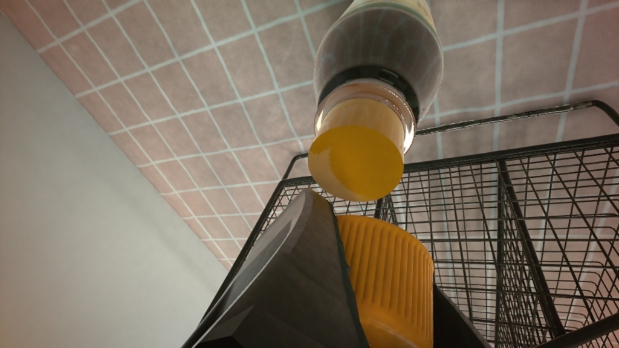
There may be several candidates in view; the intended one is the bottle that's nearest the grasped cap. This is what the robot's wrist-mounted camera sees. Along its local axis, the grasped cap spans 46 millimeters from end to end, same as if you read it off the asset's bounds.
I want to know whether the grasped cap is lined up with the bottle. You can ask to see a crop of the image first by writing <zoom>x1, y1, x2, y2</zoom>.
<zoom>260, 0, 570, 310</zoom>
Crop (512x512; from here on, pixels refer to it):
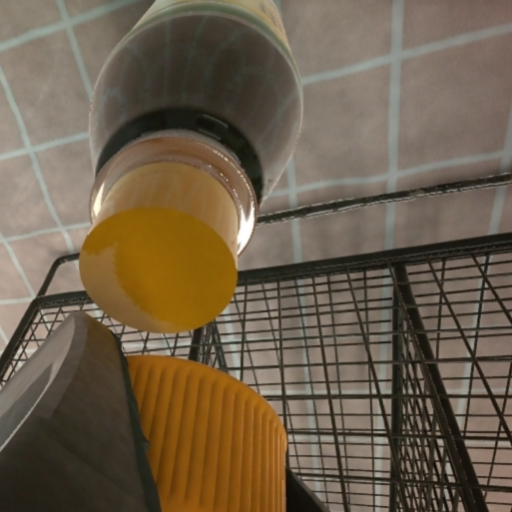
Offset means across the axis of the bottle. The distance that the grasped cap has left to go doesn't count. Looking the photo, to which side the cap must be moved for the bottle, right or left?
Left
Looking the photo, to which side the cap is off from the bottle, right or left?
Right
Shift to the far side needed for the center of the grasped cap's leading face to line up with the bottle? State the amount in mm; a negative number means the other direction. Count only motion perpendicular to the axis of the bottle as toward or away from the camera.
-11.7
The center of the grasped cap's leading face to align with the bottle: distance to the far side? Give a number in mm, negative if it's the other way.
-11.7
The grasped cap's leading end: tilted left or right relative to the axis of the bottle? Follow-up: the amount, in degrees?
0°
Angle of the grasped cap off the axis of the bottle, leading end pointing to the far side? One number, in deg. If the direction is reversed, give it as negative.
-1
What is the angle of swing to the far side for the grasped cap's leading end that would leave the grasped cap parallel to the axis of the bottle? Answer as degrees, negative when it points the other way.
1
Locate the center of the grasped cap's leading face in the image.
x=166, y=427
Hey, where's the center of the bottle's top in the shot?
x=154, y=276
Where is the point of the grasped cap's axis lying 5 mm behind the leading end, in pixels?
x=161, y=458
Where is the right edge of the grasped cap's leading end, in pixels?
x=281, y=455
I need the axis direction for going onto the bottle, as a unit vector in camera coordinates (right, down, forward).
[0.26, -0.62, 0.74]
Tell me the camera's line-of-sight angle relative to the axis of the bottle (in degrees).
38
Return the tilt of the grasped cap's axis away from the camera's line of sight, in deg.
57
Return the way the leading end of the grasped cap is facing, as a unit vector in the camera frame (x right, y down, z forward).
[0.27, -0.64, 0.72]
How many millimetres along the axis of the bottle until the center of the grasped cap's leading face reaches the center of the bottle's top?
19.3 mm
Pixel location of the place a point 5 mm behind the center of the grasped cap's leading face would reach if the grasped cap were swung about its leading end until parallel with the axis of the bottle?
x=161, y=458
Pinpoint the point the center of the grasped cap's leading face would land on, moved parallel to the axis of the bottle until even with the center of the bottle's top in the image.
x=179, y=334
